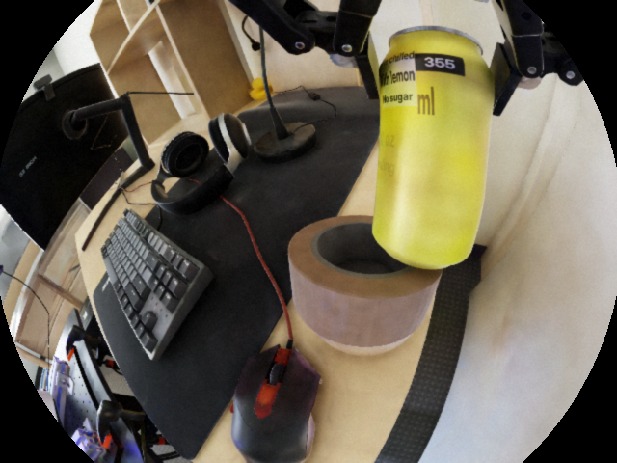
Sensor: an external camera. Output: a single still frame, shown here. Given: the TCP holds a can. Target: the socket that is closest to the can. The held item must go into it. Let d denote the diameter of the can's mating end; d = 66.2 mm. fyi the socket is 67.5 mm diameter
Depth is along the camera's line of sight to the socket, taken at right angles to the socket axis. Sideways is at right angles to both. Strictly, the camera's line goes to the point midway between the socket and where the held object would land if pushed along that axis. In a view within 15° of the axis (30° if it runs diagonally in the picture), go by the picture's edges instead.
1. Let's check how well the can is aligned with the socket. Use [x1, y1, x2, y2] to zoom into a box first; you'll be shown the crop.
[180, 0, 560, 380]
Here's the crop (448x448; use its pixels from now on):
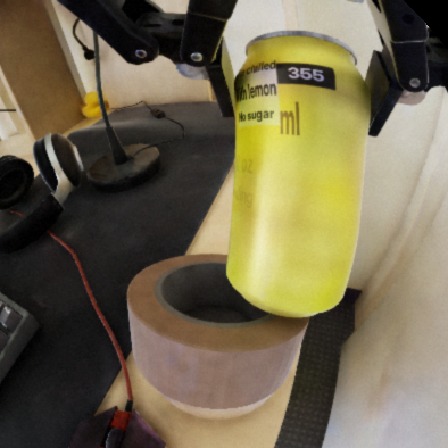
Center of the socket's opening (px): (220, 287)
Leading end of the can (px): (282, 291)
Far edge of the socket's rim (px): (229, 264)
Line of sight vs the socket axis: 62°
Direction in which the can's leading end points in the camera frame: [0.02, 0.90, 0.43]
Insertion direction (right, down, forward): [0.04, 0.90, 0.43]
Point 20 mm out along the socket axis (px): (223, 253)
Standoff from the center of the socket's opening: 2 mm
